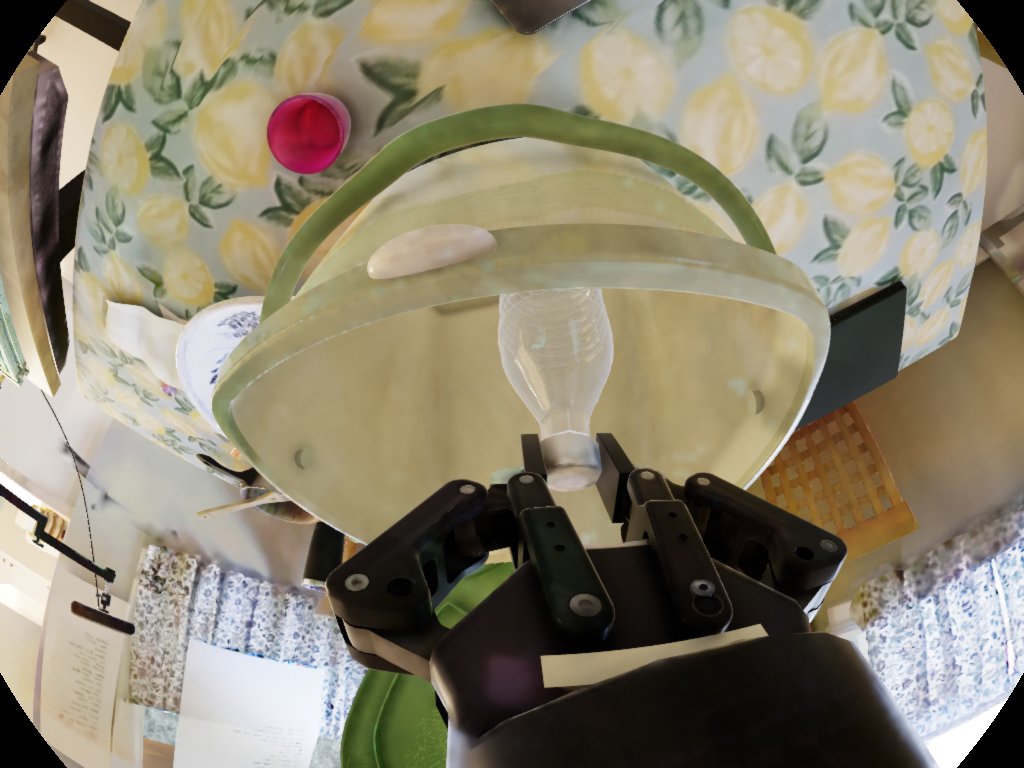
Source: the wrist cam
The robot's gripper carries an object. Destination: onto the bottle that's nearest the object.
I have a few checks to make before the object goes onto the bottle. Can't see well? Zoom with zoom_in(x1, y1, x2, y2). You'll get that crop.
zoom_in(480, 390, 620, 530)
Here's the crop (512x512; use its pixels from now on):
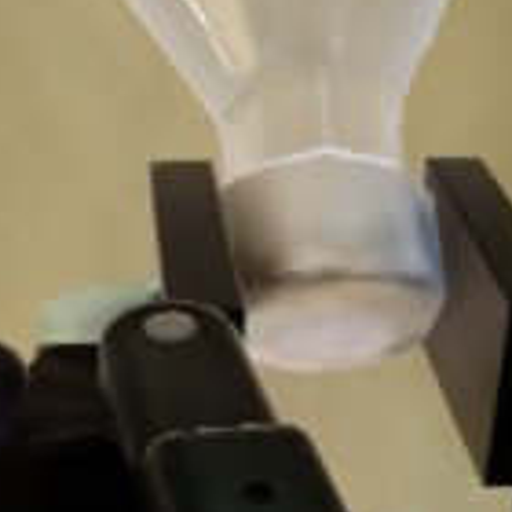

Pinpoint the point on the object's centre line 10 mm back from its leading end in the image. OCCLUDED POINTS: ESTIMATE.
[323, 293]

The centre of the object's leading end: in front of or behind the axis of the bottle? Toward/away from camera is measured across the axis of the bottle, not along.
In front

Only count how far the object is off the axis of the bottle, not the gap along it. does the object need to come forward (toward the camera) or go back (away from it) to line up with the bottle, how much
back, 10.1 mm

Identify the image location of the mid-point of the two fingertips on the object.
[313, 234]

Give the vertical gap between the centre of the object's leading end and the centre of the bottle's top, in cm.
0.84 cm

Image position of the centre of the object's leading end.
[316, 215]

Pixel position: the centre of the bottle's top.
[316, 197]

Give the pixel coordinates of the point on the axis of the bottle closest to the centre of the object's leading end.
[321, 256]

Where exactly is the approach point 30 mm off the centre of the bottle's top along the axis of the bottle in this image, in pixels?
[335, 420]

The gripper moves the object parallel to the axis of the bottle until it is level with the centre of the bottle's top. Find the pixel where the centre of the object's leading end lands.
[310, 154]
